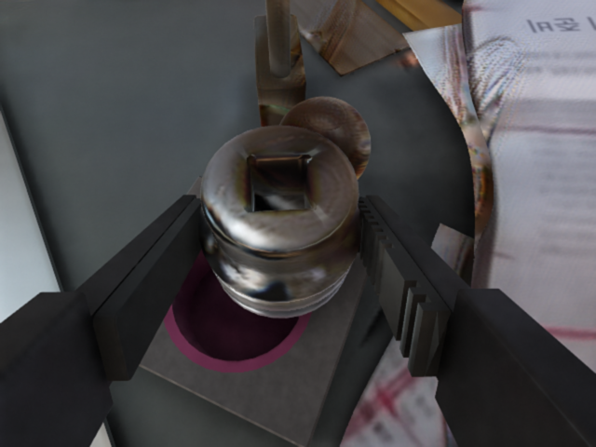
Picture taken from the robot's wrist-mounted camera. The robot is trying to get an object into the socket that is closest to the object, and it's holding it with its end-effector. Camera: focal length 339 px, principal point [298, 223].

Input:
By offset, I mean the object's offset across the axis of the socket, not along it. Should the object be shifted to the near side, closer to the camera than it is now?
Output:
Yes

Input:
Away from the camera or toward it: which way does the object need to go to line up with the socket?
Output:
toward

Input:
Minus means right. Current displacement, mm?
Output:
-17 mm

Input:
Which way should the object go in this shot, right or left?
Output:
It should go left.

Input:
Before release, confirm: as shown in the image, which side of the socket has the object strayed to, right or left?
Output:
Right
